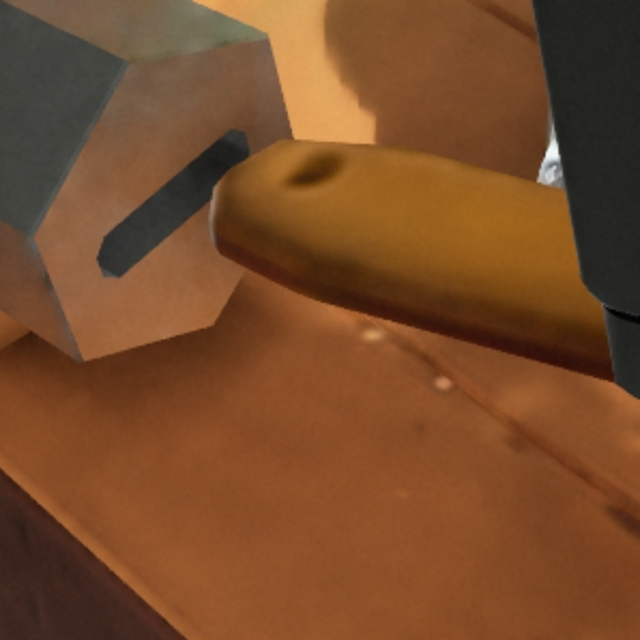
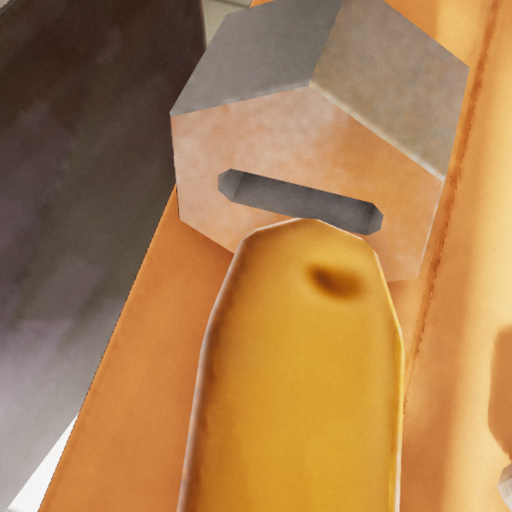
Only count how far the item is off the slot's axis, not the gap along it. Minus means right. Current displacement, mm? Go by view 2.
-4.7 mm
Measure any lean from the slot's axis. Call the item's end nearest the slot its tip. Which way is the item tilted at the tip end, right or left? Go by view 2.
Left
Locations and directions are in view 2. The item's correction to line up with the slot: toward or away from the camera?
Away
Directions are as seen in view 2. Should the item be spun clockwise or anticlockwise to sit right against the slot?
anticlockwise
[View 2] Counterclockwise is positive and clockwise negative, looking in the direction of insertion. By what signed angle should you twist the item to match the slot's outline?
+10°
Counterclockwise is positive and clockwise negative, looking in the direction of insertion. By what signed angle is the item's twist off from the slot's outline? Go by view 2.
-10°
